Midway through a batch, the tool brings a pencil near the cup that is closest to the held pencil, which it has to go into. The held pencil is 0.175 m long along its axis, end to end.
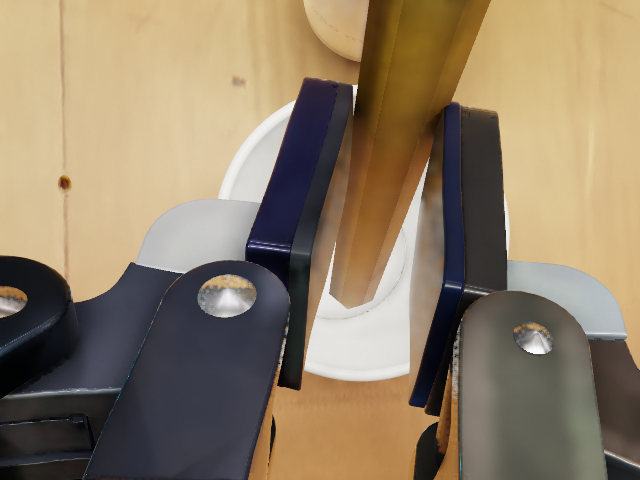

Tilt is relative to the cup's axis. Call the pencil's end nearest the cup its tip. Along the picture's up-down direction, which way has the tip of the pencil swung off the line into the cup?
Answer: Downward

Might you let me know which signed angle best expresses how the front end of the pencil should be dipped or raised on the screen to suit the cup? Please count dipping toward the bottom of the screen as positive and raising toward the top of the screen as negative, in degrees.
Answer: -14°

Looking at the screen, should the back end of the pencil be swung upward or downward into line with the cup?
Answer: downward

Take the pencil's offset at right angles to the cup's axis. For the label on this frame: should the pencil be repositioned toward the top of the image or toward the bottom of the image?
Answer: Top

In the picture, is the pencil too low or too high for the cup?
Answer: It's too low in the picture.

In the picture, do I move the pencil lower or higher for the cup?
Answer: Move it higher in the picture.

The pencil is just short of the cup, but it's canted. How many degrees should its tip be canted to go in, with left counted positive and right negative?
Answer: +2°

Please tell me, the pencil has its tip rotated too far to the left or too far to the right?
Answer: Too far to the right.

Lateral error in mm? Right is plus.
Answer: -4.9 mm
